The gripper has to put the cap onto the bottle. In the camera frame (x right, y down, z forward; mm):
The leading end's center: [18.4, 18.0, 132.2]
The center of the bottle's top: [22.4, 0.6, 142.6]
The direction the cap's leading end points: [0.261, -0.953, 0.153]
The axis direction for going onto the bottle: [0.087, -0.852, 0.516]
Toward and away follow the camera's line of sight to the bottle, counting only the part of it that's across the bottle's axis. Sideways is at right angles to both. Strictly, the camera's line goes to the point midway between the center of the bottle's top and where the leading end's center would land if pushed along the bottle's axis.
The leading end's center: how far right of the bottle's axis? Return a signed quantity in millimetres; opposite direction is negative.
-2.2
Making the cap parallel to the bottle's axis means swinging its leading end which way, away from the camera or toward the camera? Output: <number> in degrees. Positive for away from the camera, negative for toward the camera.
20.3
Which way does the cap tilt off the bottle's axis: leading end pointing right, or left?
Right
